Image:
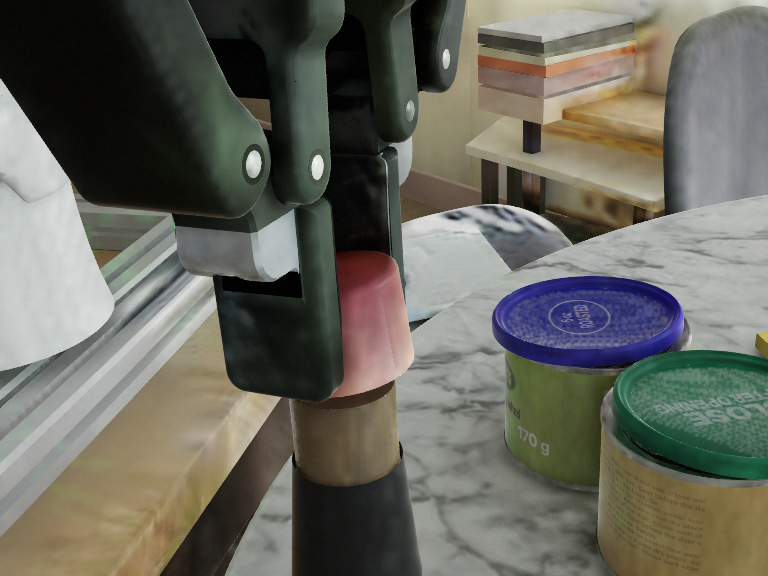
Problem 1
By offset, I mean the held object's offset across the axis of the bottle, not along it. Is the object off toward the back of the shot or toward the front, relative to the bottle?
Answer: Toward the front

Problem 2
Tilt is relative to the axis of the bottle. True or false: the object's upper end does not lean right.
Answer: true

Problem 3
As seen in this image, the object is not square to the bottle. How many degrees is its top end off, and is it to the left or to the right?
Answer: 8.2 degrees, to the left

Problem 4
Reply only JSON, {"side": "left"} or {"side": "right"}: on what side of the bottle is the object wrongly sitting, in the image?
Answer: {"side": "right"}

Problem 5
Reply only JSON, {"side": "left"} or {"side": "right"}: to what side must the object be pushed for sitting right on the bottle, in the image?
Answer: {"side": "left"}

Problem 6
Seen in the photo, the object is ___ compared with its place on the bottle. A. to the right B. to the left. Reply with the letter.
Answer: A

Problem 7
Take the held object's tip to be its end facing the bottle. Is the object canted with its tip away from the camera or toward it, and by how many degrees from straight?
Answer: Tip toward the camera, 3.9°
